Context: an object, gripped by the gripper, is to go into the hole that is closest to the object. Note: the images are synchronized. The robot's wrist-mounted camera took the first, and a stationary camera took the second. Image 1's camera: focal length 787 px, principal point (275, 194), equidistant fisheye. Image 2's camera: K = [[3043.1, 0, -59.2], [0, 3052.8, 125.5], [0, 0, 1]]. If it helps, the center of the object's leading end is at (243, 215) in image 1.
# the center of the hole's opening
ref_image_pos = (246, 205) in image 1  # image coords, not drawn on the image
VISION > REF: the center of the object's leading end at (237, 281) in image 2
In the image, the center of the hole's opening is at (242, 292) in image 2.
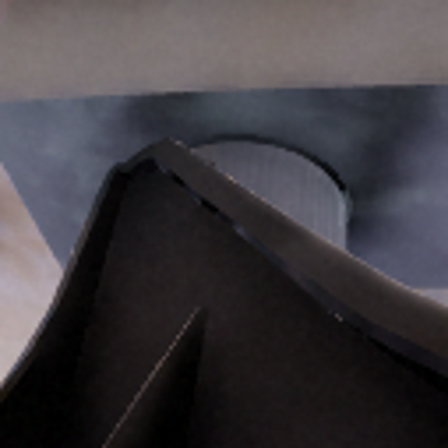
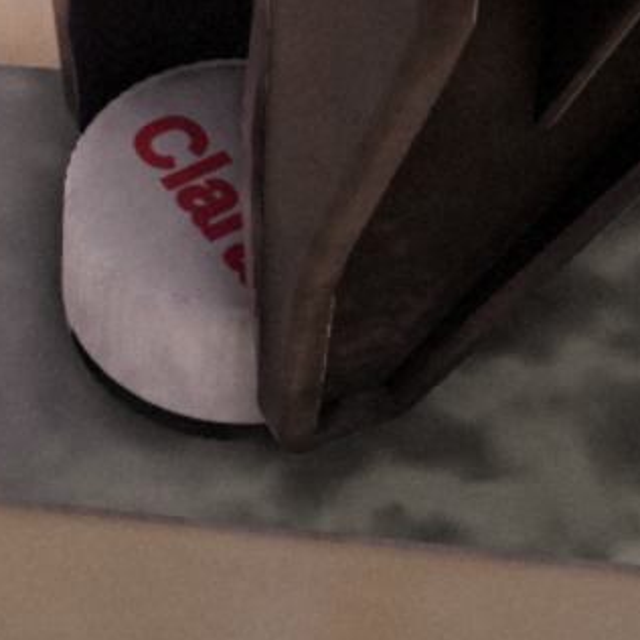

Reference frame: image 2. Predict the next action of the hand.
Tilt the object's tail end 4° to the left and 2° toward the viewer, pivoting on its leading end. Then slide it straight in.
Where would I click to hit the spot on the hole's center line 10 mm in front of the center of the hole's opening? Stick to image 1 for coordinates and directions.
(239, 260)
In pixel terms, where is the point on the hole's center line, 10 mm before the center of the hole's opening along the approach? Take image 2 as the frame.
(240, 221)
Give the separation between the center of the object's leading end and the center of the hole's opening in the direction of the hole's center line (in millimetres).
1.8 mm
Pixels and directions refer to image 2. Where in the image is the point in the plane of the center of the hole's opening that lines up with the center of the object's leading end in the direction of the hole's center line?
(238, 293)
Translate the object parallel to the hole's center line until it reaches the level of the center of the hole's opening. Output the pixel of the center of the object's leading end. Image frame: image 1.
(244, 206)
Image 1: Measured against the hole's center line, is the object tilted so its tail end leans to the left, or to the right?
Right
